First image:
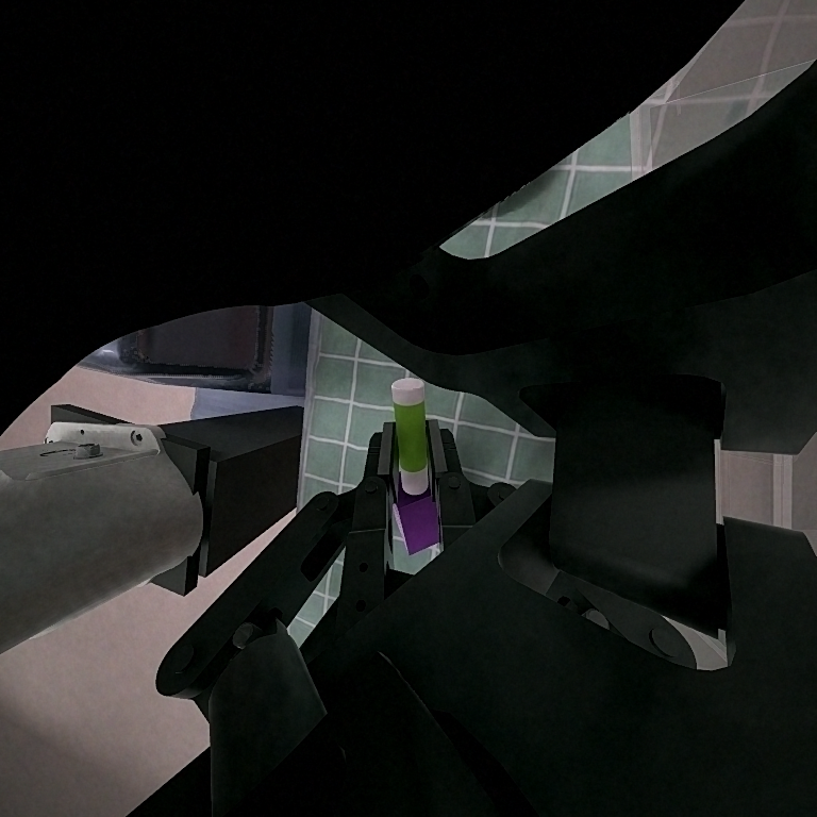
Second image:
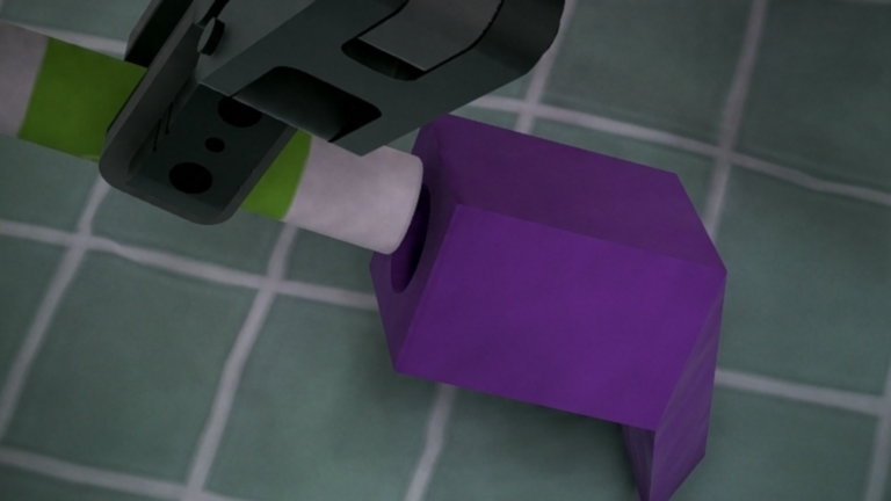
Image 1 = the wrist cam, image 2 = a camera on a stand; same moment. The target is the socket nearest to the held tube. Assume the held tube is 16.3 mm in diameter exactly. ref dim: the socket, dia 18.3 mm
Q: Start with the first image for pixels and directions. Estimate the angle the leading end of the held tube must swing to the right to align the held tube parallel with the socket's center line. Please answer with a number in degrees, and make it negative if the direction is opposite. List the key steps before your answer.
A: Leading end at x=415, y=485
50 mm back along its center line: x=410, y=417
If it were straight, that would be at x=402, y=417
The difference has a component of 7.6 px to the right
At about 1.85 px/mm, that's 7.6 / 1.85 = 4.1 mm
Its tail end leans asin(4.1 / 50) = 5° that way, so its leading end points to the left
=> 5
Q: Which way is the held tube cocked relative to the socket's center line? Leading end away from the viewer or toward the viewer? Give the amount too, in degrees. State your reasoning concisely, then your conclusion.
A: If it were straight, the held tube would be seen about 45° from end-on
It's seen about 45° from end-on
Its tail end leans 45 - 45 = 0°
=> 0°
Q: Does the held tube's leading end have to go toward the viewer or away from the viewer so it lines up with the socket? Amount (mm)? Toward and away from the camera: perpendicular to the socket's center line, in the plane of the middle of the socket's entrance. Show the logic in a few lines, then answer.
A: The first image: leading end at x=415, y=485, socket at x=415, y=482
The second image: leading end at x=406, y=206, socket at x=410, y=238
Let g be the gap along the axis, d the offset away from the first image's camera, and s the offset to the right in the first image
s ≈ -0.3 mm
In the first image it looks -2.2 mm out along the axis: 0.72 g + 0.69 d = -2.2
In the second image it looks -4.7 mm across the axis (down is positive): 0.78 d - 0.62 s = -4.7
Solving: g = 2.9 mm, d = -6.3 mm
=> 6.3 mm away
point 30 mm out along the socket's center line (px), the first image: x=408, y=445
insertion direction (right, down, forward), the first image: [0.15, 0.88, 0.46]
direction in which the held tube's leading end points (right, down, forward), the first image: [0.07, 0.88, 0.47]
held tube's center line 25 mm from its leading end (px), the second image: x=257, y=159
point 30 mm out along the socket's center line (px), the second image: x=231, y=194
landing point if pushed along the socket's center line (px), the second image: x=423, y=211
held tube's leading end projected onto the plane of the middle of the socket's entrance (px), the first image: x=415, y=489
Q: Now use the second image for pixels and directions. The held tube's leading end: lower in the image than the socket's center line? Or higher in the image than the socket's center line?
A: higher
